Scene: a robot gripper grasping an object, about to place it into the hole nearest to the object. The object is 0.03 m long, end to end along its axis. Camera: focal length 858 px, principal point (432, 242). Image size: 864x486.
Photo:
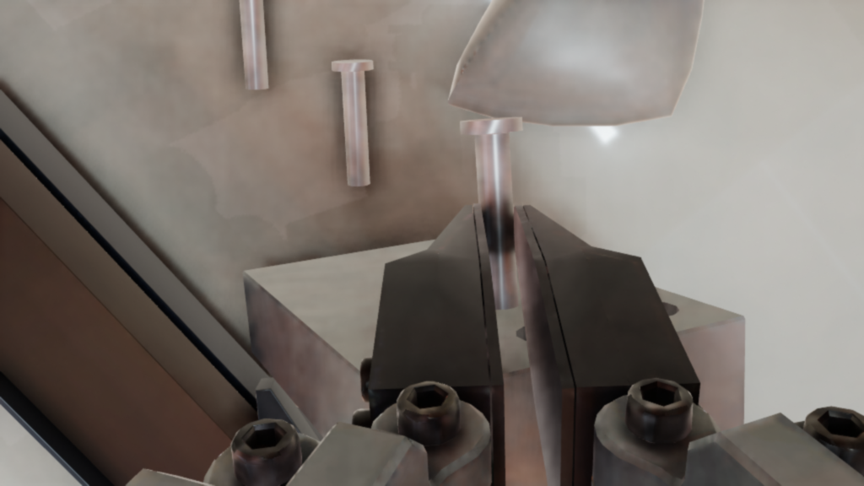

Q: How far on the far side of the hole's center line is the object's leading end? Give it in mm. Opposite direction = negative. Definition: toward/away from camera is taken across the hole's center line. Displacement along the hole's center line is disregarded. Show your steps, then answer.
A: Leading end at (501, 305), hole at (546, 332)
Gap along the axis ≈ 4.2 mm
Pushed straight in, it lands at (502, 330)
Its miss has a component of 3.6 px further from the camera
Scale that way ≈ 1.98 px/mm
Offset = 3.6 / 1.98 = 1.8 mm
So: 1.8
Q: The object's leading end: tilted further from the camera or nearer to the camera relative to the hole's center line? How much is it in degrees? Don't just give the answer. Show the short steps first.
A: Leading end at (501, 305)
30 mm back along its center line: (490, 119)
If it were straight, that would be at (492, 119)
The difference has a component of 0.8 px further from the camera
At about 0.54 px/mm, that's 0.8 / 0.54 = 1.5 mm
Its rear end leans asin(1.5 / 30) = 3° that way, so its leading end points nearer to the camera
So: 3° nearer
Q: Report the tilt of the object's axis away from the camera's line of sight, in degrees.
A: 76
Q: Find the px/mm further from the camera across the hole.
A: 2.0
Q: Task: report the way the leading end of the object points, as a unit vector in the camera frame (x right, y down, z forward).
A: [0.07, 0.98, 0.17]
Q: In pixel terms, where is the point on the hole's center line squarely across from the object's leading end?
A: (545, 307)
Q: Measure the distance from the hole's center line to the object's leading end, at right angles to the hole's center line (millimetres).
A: 7.2
